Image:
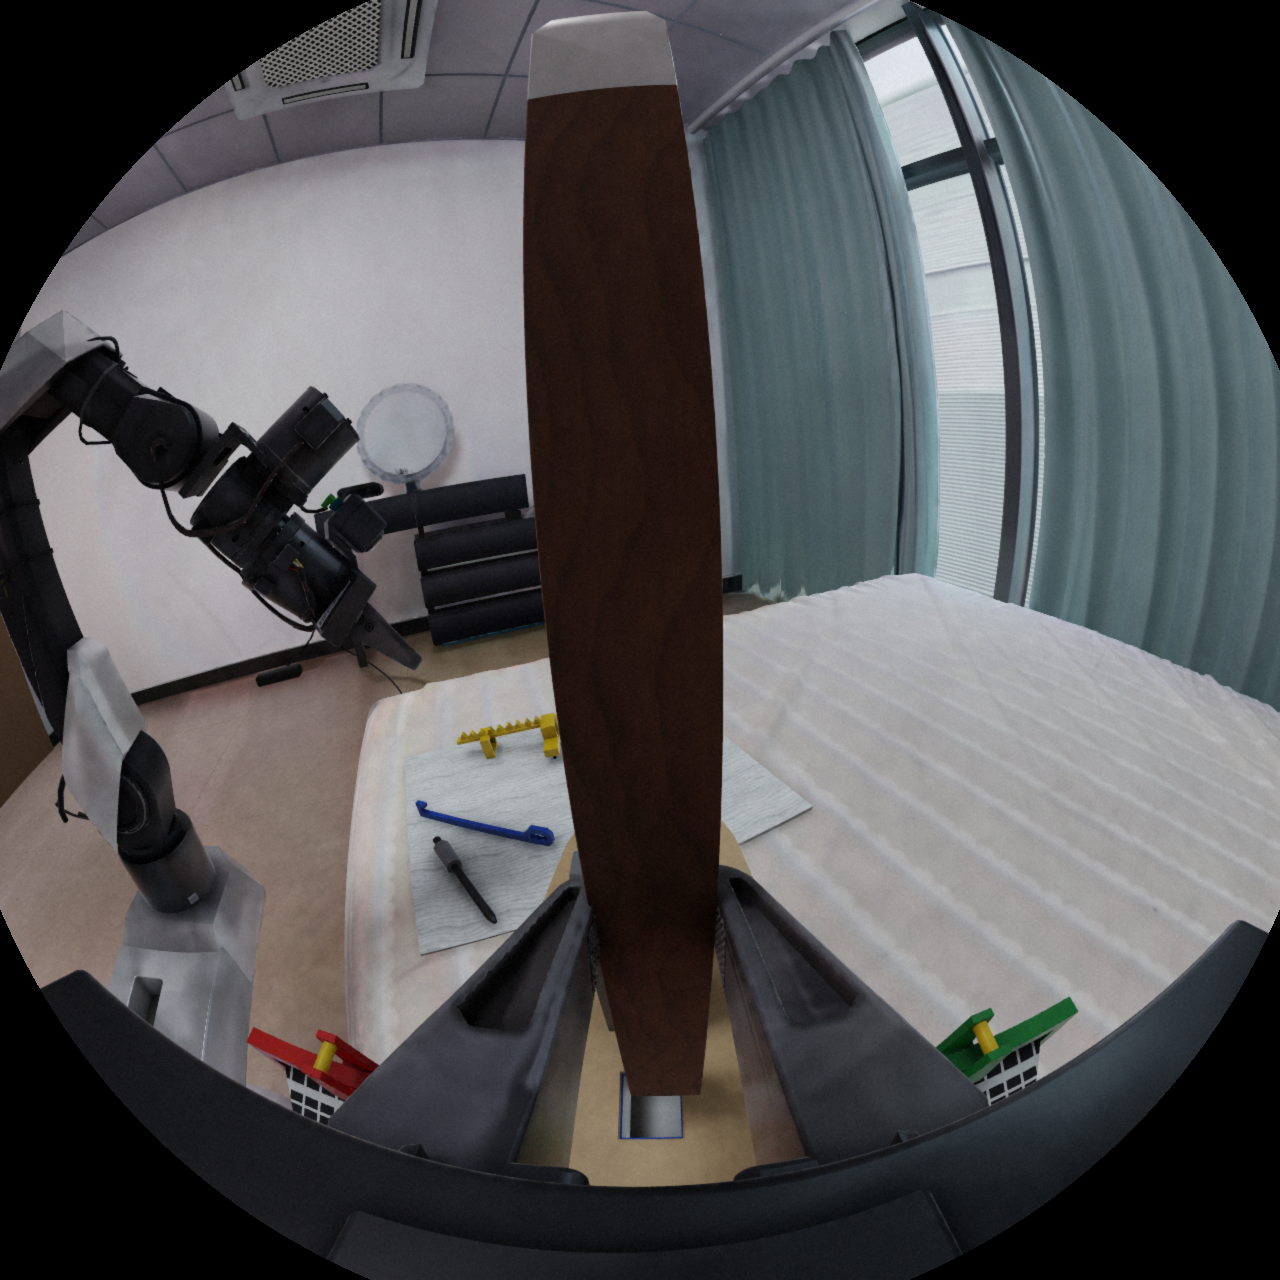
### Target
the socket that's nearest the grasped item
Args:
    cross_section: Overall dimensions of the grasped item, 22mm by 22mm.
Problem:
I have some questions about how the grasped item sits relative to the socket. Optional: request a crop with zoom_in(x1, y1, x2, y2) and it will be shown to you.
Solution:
zoom_in(580, 940, 810, 1170)
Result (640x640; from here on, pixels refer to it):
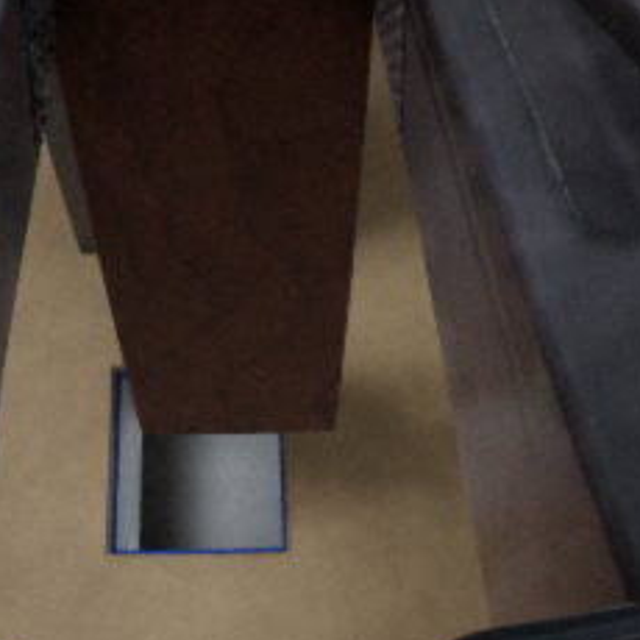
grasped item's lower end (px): (239, 361)
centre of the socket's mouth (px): (198, 459)
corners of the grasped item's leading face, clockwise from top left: (152, 288), (327, 285), (333, 434), (144, 436)
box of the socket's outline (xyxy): [106, 363, 289, 554]
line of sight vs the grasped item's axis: 22°
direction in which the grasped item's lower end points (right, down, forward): [0.06, 0.96, 0.29]
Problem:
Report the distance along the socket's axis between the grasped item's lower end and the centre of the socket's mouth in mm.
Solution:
Can't tell exactly when looking along the axis: about 29 to 52 mm. A side view would settle it.
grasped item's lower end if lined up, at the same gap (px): (179, 396)
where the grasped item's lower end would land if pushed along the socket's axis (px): (248, 428)
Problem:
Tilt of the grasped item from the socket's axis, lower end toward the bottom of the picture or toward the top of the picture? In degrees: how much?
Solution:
down, 5°
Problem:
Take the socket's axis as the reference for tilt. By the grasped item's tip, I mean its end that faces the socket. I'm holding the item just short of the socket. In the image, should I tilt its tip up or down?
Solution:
Up
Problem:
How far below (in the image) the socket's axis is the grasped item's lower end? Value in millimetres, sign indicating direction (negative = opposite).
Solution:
-4.7
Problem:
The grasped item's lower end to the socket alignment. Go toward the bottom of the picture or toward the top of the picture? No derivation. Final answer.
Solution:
down
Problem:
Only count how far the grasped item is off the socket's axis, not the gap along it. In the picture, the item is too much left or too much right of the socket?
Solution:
Too much right
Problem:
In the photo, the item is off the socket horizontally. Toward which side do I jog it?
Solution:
The left side
